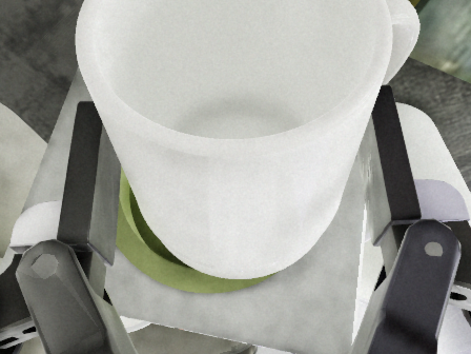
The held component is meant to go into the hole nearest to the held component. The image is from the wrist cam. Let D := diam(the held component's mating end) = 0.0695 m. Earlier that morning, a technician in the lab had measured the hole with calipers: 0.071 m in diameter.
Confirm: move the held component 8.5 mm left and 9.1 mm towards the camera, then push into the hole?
Not yet. That move goes the wrong way. Swing the held component's tail end 2° left and 8° towards the camera, pivoting on its leading end. Move the held component 8.5 mm left and 9.1 mm away from the camera. Then slide it straight in.

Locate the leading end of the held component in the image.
(239, 185)

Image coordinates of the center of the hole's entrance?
(213, 170)

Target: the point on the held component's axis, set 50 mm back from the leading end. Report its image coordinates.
(237, 106)

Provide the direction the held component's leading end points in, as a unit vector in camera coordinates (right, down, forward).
[0.00, 0.58, 0.82]

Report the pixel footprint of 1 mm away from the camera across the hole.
2.6

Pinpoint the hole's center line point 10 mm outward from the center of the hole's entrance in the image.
(211, 161)

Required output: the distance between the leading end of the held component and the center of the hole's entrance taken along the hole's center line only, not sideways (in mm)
5.3 mm

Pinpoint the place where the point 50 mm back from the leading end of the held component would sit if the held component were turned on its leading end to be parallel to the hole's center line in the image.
(234, 131)

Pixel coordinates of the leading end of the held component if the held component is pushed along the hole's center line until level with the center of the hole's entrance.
(240, 189)
